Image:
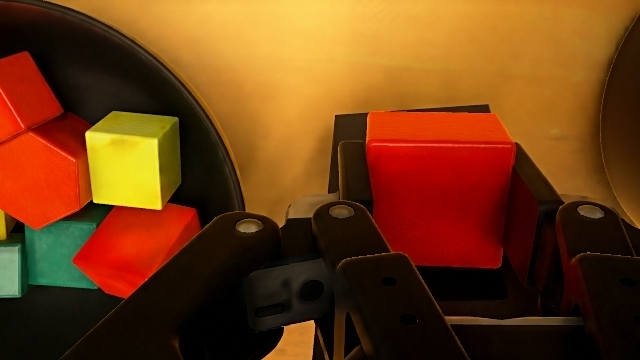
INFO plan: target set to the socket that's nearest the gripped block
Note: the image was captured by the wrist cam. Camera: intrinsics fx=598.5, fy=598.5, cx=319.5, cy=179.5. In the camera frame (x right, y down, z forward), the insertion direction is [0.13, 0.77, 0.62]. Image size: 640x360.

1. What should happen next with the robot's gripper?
Tilt the gripped block's back end 5° to the left and 16° nearer to the camera, pivoting on its leading end. Then slide it straight in.
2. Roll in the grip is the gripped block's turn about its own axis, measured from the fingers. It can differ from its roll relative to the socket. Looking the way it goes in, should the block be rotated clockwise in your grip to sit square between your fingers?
No
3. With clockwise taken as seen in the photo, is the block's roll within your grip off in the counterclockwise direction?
No
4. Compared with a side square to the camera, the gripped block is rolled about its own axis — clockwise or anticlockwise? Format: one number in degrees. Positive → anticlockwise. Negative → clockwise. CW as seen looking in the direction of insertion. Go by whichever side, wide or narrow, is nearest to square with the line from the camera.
+6
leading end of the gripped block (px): [428, 244]
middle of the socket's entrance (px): [426, 260]
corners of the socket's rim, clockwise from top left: [356, 227], [491, 221], [509, 299], [354, 303]
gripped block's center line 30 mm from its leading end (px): [435, 144]
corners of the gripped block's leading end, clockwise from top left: [365, 221], [485, 225], [501, 270], [363, 265]
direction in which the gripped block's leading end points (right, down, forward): [0.01, 0.92, 0.40]
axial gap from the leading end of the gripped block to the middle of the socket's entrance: 7 mm
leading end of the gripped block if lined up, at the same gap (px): [426, 243]
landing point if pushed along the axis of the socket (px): [428, 260]
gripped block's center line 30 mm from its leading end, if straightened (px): [426, 160]
